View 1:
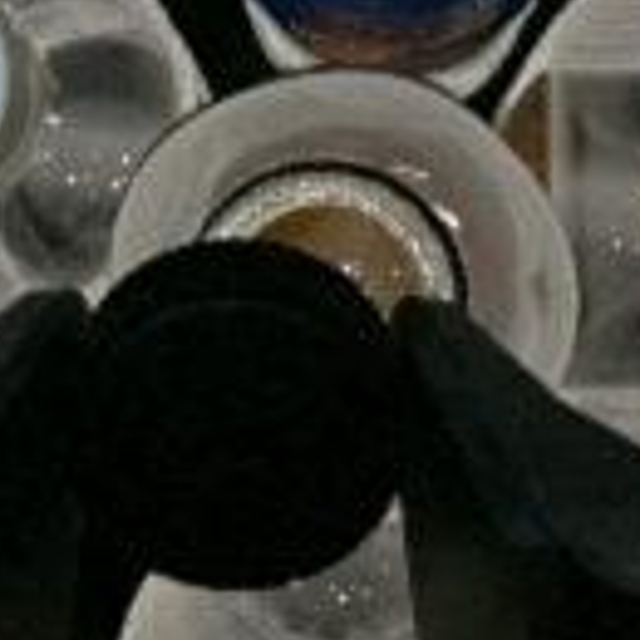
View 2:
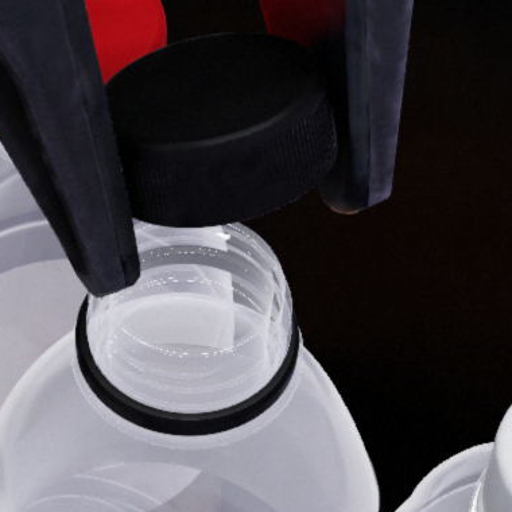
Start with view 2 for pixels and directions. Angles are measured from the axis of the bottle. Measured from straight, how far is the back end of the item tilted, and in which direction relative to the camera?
18°, away from the camera
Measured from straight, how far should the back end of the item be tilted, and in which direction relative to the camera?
18°, toward the camera
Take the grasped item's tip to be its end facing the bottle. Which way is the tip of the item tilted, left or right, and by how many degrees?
Right, 14 degrees
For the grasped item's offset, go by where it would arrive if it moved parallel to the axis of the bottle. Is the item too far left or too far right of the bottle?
right
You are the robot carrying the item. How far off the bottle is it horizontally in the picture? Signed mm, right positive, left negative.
+3 mm
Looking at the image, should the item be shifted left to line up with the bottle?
Yes
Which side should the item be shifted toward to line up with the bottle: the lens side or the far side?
the lens side
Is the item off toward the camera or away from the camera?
away from the camera
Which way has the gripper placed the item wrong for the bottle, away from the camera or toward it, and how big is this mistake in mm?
Away from the camera, 9 mm.
